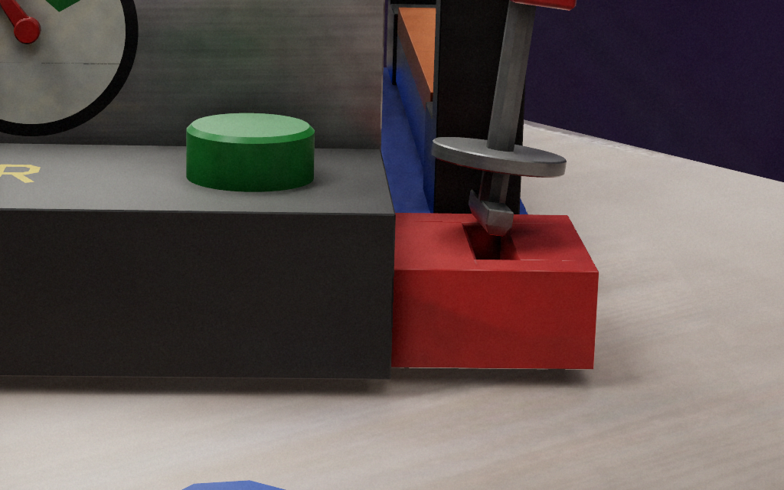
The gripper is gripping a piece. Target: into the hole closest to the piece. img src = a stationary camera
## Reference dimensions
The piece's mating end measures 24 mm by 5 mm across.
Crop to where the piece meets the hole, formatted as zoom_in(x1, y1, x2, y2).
zoom_in(280, 0, 640, 360)
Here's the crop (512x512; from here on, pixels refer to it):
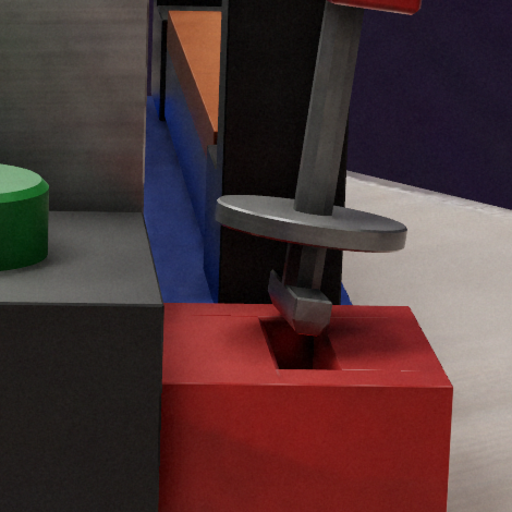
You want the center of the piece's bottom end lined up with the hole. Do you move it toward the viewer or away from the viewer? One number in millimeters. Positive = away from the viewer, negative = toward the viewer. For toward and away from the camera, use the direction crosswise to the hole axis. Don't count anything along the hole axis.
-3
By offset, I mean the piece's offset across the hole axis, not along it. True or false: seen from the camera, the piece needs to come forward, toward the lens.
True
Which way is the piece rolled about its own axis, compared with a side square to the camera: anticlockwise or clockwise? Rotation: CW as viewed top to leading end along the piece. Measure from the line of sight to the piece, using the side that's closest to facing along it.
Anticlockwise
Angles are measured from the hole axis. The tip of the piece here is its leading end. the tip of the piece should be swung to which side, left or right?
right
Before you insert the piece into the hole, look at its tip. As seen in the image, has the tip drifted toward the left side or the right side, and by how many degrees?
The left side, 6 degrees
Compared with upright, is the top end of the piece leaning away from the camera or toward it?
away
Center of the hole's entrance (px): (298, 342)
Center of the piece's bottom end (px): (295, 321)
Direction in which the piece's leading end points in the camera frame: [-0.15, 0.98, 0.17]
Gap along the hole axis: 2 mm
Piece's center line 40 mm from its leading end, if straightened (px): (307, 28)
